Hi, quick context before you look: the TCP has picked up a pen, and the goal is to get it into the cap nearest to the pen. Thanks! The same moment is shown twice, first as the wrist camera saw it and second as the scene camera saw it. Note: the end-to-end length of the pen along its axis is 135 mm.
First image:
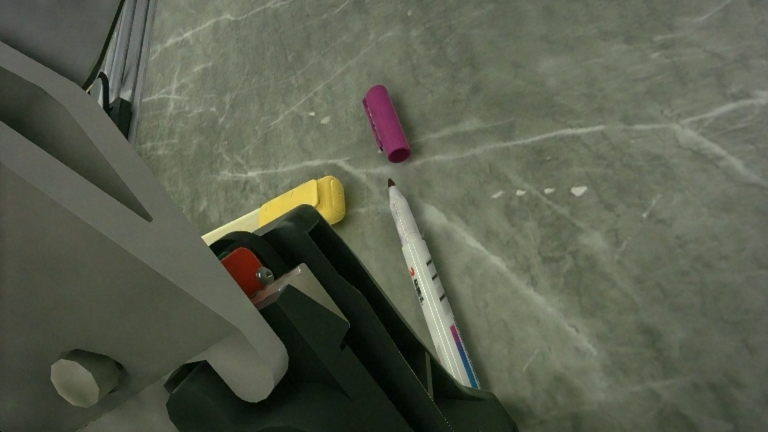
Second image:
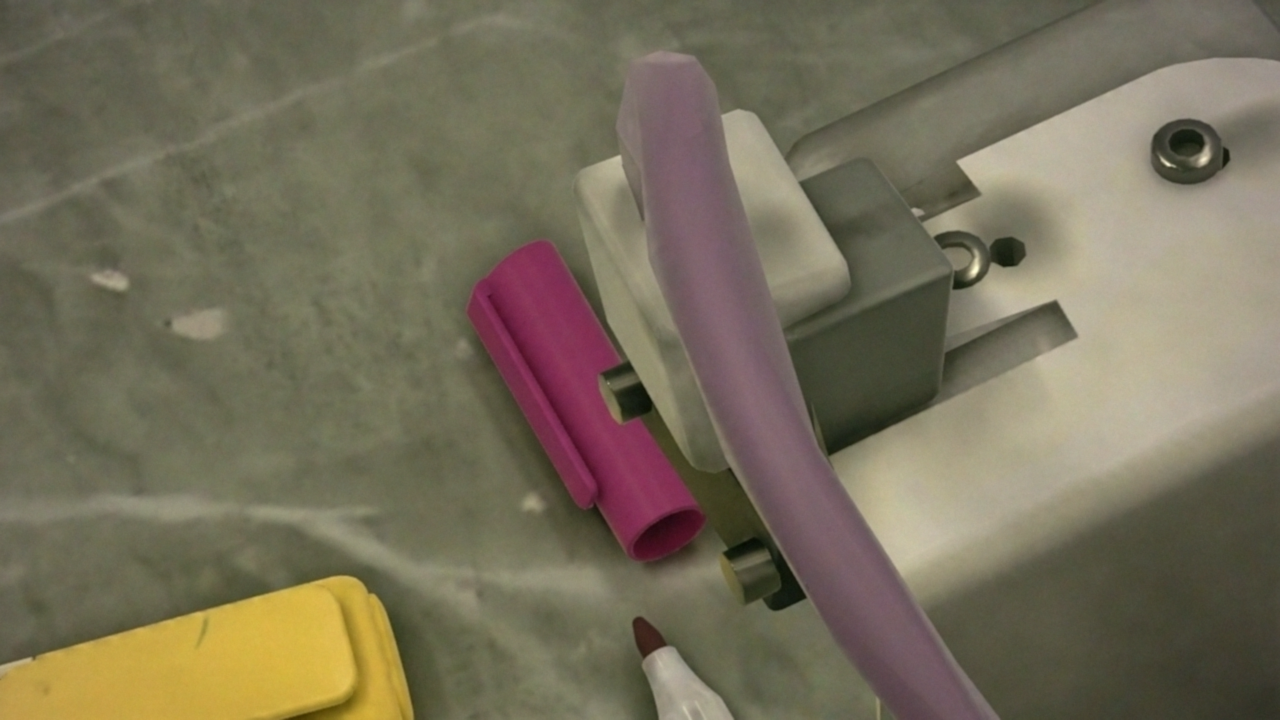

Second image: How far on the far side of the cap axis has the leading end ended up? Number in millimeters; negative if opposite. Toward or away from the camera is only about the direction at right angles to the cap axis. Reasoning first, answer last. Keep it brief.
The second image: leading end at [636, 617], cap at [668, 534]
The first image: leading end at [389, 178], cap at [399, 155]
Let g be the gap along the axis, d the offset away from the second image's camera, and s the offset to the right in the second image
s ≈ -8.1 mm
In the second image it looks 6.5 mm out along the axis: 0.91 g + 0.42 d = 6.5
In the first image it looks -8.0 mm across the axis (right is positive): 0.52 d + 0.85 s = -8.0
Solving: g = 8.1 mm, d = -2.1 mm
So: -2.1

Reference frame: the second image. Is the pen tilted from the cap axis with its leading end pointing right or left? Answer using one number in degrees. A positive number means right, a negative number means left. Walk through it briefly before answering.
Leading end at [636, 617]
10 mm back along its center line: [675, 687]
If it were straight, that would be at [675, 687]
The difference has a component of 0.5 px left
At about 8.7 px/mm, that's 0.5 / 8.7 = 0.1 mm
Its back end leans asin(0.1 / 10) = 1° that way, so its leading end points right
So: +1

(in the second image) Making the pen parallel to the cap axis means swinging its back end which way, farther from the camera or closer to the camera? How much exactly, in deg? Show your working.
If it were straight, the pen would be seen about 66° from end-on
It's seen about 67° from end-on
Its back end leans 67 - 66 = 1° farther from the camera, so its leading end points closer to the camera
So: 1° closer
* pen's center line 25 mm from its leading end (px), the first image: [405, 225]
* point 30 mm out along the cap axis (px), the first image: [420, 208]
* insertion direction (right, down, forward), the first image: [-0.27, -0.81, 0.52]
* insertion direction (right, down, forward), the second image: [-0.46, -0.76, 0.45]
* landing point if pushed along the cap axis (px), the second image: [604, 562]
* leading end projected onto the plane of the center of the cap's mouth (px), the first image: [384, 165]
